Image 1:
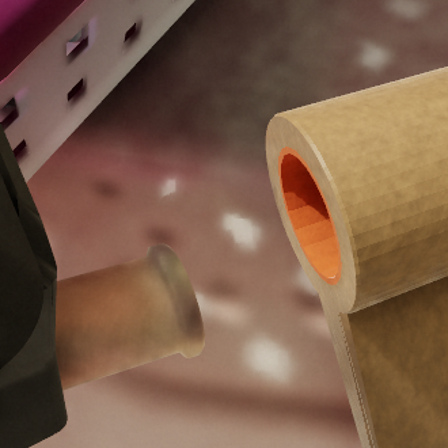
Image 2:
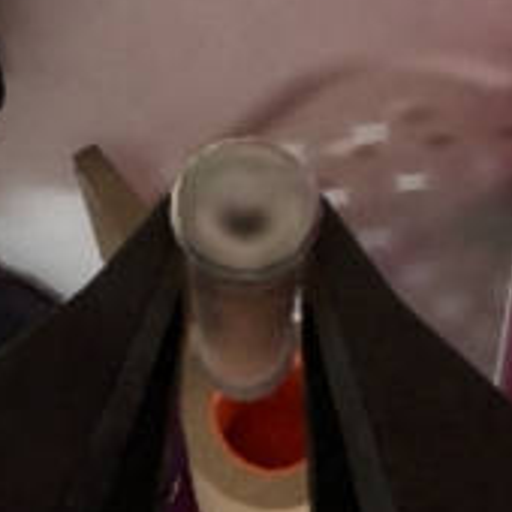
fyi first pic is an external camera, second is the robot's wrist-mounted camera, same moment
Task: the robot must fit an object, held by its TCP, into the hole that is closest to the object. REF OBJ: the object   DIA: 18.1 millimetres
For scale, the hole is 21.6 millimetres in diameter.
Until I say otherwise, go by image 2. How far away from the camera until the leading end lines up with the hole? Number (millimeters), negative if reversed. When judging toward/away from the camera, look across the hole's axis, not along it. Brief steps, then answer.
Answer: Image 2: leading end at [243, 342], hole at [271, 405]
Image 1: leading end at [184, 298], hole at [308, 217]
Let g be the gap along the axis, d the offset away from image 2's camera, and s the offset to the right in image 2
s ≈ -5.2 mm
In image 2 it looks 9.1 mm out along the axis: 0.3 g + 0.95 d + 0.05 s = 9.1
In image 1 it looks 22.3 mm out along the axis: 0.96 g + 0.24 d + 0.14 s = 22.3
Solving: g = 23.4 mm, d = 2.5 mm
Answer: -2.5
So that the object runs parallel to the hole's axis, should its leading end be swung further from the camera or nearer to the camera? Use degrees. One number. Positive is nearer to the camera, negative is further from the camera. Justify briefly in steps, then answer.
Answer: If it were straight, the object would be seen about 21° from end-on
It's seen about 17° from end-on
Its rear end leans 21 - 17 = 4° nearer to the camera, so its leading end points further from the camera
Answer: 4
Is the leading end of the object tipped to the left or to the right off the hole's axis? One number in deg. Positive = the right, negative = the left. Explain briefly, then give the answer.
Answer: Leading end at [243, 342]
50 mm back along its center line: [245, 210]
If it were straight, that would be at [240, 185]
The difference has a component of 6.0 px to the right
At about 7.98 px/mm, that's 6.0 / 7.98 = 0.8 mm
Its rear end leans asin(0.8 / 50) = 1° that way, so its leading end points to the left
Answer: -1
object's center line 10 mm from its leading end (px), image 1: [118, 317]
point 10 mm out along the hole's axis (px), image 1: [251, 236]
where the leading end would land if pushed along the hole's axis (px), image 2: [244, 390]
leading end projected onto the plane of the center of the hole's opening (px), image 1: [321, 249]
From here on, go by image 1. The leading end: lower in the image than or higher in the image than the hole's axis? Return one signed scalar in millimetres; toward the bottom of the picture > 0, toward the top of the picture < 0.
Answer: 5.8
